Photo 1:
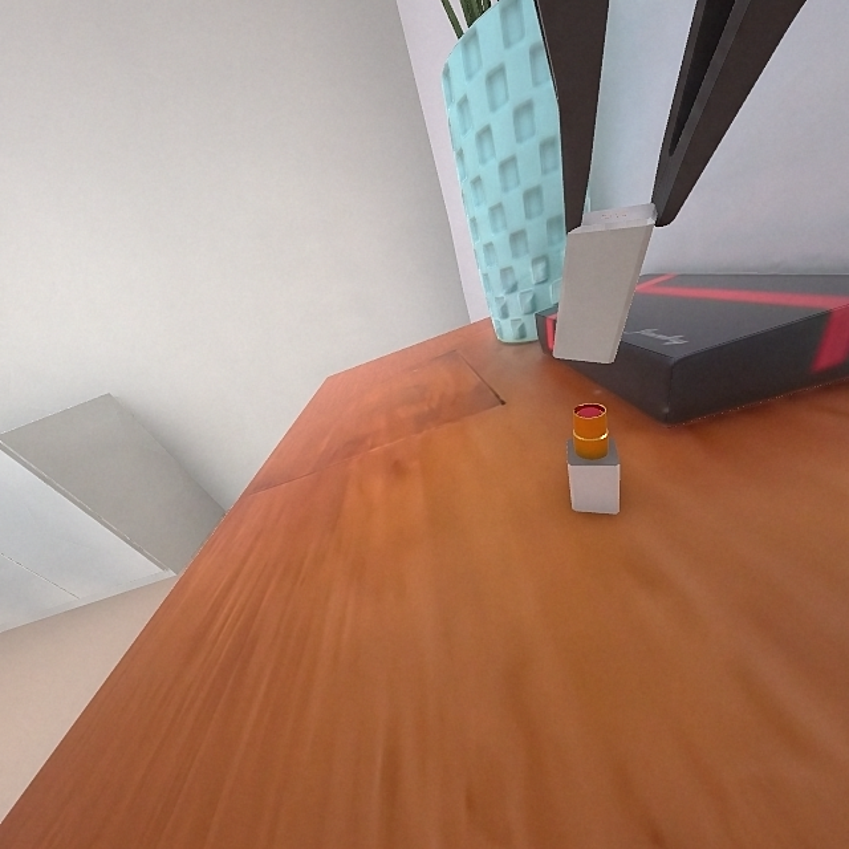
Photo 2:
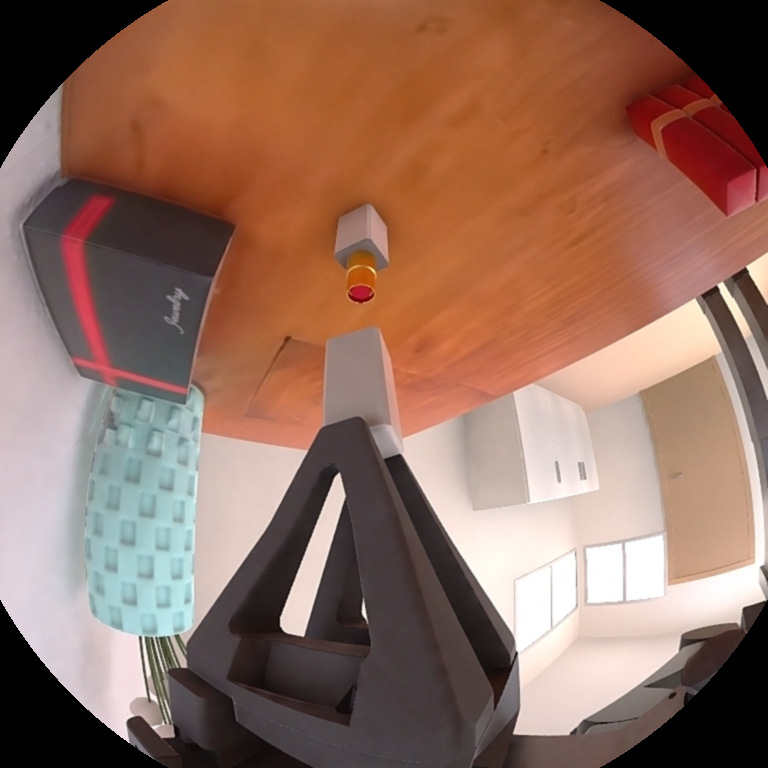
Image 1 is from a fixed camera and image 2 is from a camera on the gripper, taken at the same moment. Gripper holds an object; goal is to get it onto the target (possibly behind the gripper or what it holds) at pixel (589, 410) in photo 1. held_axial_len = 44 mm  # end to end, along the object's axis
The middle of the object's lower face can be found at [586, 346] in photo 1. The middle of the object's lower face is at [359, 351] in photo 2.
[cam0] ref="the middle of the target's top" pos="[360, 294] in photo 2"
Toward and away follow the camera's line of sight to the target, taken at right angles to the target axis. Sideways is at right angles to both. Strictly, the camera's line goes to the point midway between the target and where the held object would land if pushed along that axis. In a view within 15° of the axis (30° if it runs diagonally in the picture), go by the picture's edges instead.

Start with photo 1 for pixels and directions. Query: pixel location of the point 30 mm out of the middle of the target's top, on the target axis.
[586, 348]

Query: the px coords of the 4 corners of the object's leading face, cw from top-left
[564, 332], [621, 336], [613, 364], [551, 357]

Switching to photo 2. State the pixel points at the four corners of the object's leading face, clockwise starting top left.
[324, 339], [377, 324], [391, 362], [344, 374]

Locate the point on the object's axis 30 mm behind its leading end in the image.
[363, 413]

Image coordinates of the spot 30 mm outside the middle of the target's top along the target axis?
[360, 349]

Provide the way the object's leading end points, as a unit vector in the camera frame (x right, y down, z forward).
[-0.09, -0.77, 0.64]

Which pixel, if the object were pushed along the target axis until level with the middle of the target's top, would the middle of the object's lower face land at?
[360, 294]

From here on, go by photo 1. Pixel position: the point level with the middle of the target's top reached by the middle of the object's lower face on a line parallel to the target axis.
[589, 410]

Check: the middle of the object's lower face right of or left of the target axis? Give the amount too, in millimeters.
0 mm

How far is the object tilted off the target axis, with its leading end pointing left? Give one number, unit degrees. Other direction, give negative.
11.4

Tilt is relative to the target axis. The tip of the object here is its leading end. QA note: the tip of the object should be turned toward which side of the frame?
Right

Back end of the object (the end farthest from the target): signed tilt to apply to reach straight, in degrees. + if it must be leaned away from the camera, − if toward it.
9.6°

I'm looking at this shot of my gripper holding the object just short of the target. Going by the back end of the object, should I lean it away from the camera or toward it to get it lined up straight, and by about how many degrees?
Away from the camera, 9.6°

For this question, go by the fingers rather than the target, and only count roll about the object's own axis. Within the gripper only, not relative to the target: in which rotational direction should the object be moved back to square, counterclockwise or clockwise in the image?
Counterclockwise

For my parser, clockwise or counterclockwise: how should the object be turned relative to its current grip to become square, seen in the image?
counterclockwise
